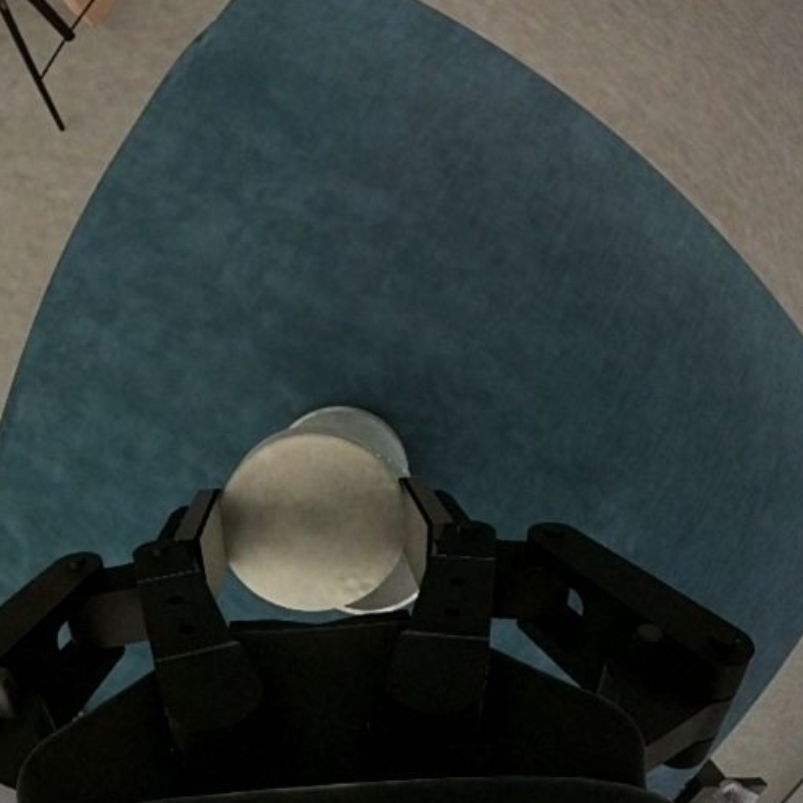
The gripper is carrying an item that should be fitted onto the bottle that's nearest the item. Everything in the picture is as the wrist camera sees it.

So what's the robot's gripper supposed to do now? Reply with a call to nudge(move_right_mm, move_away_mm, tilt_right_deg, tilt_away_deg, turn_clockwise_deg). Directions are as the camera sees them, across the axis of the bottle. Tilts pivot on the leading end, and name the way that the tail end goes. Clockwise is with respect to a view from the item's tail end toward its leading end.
nudge(16.3, 23.1, 0, 4, 0)
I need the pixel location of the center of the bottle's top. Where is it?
(373, 555)
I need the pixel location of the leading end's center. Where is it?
(311, 507)
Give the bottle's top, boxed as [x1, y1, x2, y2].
[301, 488, 442, 614]
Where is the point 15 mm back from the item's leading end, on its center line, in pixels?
(312, 523)
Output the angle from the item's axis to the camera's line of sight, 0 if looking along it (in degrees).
18 degrees
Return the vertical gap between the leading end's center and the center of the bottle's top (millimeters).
3 mm
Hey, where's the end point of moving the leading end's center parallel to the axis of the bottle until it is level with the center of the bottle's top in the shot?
(311, 504)
